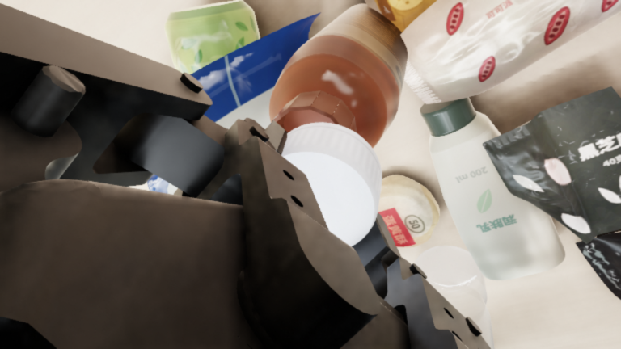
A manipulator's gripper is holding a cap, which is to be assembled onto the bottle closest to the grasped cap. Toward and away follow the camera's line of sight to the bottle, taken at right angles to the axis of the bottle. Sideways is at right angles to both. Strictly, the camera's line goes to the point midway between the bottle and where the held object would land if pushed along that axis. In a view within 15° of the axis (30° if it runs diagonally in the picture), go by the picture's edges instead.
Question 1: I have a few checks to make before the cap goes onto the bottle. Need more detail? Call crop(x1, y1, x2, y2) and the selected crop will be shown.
crop(230, 80, 470, 320)
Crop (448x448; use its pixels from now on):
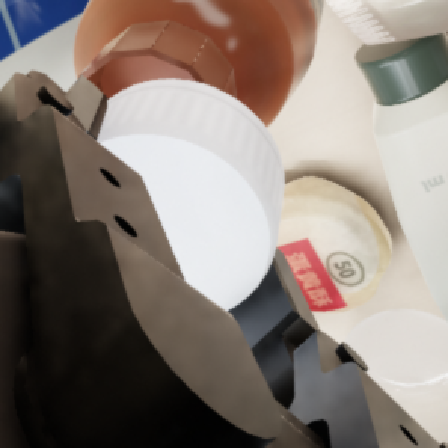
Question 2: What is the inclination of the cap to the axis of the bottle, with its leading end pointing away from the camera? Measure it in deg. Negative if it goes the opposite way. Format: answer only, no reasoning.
1
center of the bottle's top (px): (145, 124)
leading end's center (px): (179, 172)
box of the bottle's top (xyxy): [69, 48, 224, 192]
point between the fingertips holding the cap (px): (146, 211)
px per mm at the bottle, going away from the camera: 4.2
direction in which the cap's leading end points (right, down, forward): [0.21, -0.49, 0.84]
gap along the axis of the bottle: 15.5 mm
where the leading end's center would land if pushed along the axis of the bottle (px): (196, 135)
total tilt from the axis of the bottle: 2 degrees
